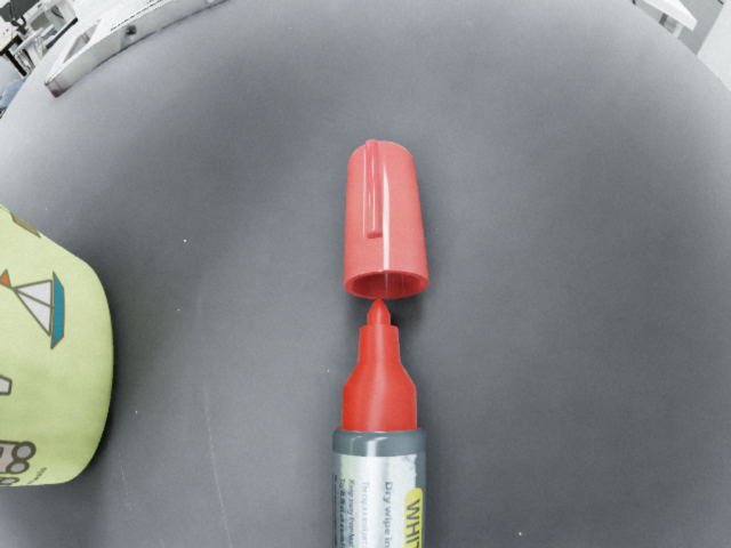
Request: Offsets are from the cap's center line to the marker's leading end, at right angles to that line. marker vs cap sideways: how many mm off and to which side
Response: 1.7 mm, left
